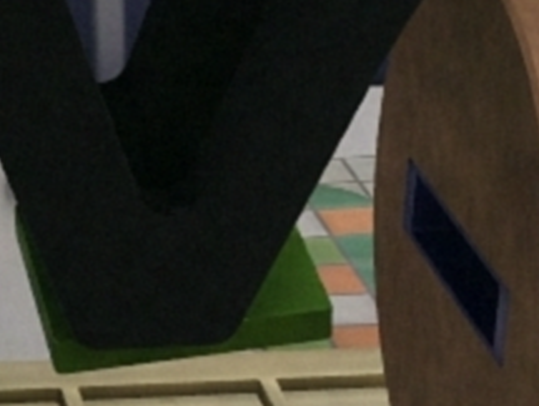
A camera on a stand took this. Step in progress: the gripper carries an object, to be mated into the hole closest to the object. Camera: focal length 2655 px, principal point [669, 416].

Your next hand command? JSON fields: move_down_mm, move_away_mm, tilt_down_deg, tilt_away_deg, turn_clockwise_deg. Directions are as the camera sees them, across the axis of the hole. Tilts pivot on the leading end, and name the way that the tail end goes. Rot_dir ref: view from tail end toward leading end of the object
{"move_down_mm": 0.8, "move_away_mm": -2.8, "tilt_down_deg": -5, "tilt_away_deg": -3, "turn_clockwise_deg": -7}
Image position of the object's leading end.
[303, 253]
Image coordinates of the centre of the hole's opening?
[453, 257]
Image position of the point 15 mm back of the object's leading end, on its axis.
[150, 270]
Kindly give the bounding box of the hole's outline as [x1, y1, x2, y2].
[410, 172, 500, 349]
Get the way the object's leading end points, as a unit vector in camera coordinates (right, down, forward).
[0.94, -0.13, 0.31]
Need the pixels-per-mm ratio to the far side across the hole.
3.0
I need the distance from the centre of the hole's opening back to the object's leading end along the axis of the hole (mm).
14.5 mm
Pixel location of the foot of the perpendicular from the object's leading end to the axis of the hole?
[310, 261]
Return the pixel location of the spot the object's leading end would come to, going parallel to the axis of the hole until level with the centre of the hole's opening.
[444, 250]
